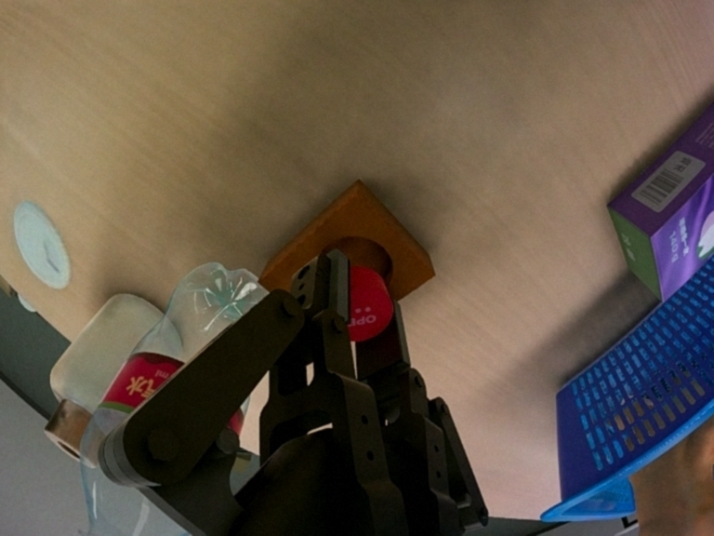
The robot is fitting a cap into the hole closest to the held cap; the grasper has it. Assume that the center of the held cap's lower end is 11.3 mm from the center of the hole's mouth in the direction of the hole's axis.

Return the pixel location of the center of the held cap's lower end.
(352, 295)

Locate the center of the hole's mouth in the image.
(354, 271)

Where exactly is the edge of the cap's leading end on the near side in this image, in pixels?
(355, 266)

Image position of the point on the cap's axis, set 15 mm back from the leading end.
(359, 317)

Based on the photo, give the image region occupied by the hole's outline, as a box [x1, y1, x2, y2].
[315, 236, 392, 301]

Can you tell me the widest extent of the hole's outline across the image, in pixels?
77 px

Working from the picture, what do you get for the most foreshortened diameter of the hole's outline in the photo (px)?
65 px

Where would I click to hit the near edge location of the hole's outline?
(357, 236)

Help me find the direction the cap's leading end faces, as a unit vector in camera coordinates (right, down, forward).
[-0.19, -0.51, 0.84]

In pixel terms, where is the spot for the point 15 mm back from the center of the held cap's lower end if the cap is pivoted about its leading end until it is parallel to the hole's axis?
(351, 318)

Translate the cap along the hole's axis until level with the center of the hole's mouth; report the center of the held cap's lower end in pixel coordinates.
(354, 280)

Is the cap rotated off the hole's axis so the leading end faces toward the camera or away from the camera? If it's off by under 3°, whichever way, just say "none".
none

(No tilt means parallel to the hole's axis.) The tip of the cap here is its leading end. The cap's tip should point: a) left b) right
b

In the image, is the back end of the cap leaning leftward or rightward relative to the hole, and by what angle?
Rightward, 13°

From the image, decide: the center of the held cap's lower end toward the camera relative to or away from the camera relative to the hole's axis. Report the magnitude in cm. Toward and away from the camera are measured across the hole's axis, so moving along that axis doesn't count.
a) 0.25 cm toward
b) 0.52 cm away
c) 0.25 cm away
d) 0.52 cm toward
b

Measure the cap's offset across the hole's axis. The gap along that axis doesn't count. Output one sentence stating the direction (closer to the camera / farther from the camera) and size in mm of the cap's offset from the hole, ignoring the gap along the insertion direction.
The cap is 5.2 mm farther from the camera.
